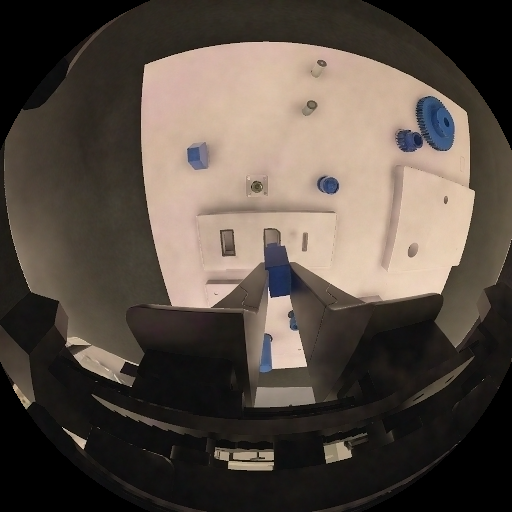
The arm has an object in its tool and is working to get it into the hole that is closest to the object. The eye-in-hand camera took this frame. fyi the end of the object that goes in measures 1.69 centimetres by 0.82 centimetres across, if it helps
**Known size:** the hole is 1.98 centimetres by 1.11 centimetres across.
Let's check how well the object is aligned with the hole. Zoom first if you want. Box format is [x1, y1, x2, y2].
[210, 180, 320, 290]
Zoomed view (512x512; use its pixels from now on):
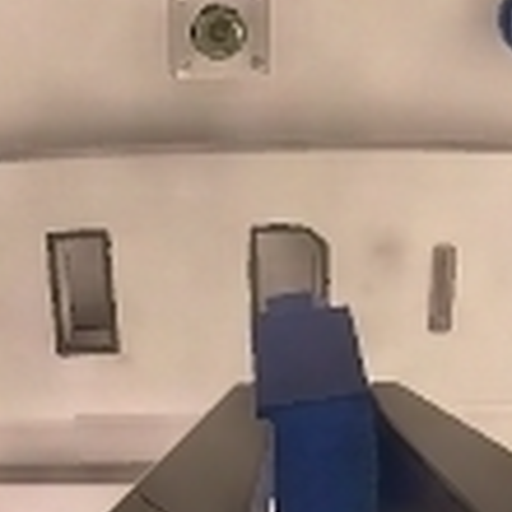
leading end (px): [304, 346]
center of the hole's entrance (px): [289, 286]
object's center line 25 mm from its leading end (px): [323, 468]
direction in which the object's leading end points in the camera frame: [0.00, -0.55, 0.84]
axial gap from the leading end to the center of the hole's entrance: 39.7 mm
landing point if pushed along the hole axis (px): [286, 254]
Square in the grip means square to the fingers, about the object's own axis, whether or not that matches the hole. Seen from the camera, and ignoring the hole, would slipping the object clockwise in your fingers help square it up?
Yes
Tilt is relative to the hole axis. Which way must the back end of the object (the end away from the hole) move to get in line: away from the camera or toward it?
Toward it
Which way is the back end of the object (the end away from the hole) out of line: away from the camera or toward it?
Away from the camera
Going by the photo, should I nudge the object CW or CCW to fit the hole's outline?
Nudge it 9° CW.
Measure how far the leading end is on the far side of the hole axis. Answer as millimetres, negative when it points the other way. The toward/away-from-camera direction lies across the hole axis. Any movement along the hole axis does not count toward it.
-6.1
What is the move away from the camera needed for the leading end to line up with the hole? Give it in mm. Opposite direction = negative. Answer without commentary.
6.1
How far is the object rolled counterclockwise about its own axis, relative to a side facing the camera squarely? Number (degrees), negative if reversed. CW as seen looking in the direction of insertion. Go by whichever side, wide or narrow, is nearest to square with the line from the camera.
-1
